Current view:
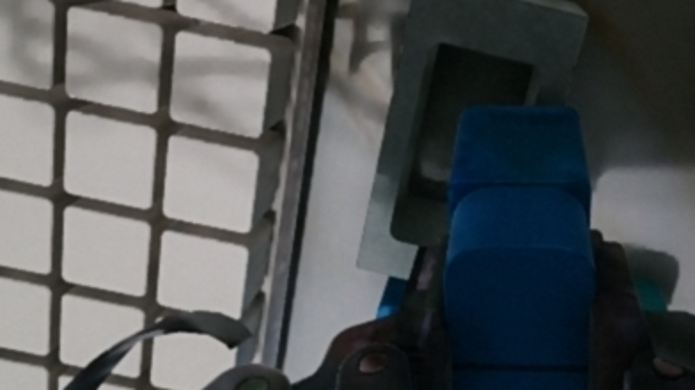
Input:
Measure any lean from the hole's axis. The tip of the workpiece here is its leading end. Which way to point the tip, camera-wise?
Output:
Away from the camera.
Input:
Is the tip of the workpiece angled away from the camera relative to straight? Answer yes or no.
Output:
no
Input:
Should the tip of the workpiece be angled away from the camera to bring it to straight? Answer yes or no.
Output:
yes
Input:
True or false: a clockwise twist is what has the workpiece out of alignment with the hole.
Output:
False
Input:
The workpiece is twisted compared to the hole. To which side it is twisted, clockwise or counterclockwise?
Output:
Counterclockwise
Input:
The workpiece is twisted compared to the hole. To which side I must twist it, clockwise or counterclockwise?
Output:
Clockwise
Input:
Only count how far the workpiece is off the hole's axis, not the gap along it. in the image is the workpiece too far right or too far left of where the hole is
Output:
too far right
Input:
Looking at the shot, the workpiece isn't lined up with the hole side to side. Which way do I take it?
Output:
Left
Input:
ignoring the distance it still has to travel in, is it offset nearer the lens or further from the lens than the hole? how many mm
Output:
further from the lens, 9.4 mm
